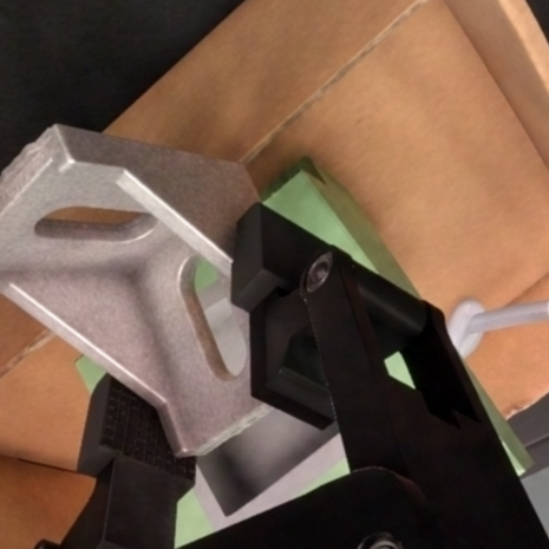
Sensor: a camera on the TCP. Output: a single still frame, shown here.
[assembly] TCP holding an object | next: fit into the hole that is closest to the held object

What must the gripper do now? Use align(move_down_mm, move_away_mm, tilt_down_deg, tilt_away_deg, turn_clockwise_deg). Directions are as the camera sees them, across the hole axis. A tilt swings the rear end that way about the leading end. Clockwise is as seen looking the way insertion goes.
align(17.7, 18.2, -7, -15, -8)

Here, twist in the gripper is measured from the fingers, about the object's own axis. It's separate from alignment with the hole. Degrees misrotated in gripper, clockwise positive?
+8.6°

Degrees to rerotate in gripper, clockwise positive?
-8.6°

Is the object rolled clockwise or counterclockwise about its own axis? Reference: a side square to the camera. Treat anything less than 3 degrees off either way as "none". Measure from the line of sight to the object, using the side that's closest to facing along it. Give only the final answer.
Counterclockwise
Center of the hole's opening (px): [238, 392]
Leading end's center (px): [229, 302]
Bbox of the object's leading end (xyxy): [183, 210, 282, 400]
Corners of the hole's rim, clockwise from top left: [140, 362], [248, 273], [349, 426], [226, 519]
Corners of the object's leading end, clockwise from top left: [183, 233], [209, 210], [282, 379], [251, 400]
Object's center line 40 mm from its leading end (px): [31, 306]
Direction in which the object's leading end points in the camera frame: [0.61, 0.08, 0.79]
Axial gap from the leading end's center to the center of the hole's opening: 43 mm
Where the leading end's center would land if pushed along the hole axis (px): [317, 321]
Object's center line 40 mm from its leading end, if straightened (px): [89, 271]
